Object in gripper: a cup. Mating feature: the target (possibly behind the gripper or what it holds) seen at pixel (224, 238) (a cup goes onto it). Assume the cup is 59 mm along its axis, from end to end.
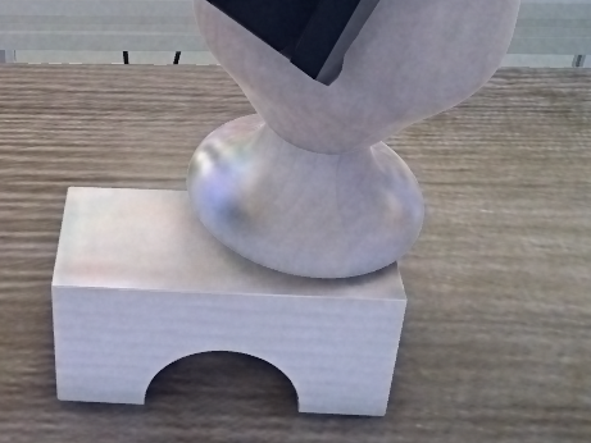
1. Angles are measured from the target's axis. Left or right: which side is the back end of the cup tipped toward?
Right
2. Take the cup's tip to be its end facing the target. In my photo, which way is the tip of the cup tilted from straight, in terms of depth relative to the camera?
Away from the camera
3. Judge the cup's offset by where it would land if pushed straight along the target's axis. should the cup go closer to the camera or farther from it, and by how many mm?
closer to the camera, 9.3 mm
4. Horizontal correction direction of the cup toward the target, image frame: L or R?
L
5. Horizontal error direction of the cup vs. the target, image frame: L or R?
R
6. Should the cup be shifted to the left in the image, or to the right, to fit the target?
It should be shifted to the left.
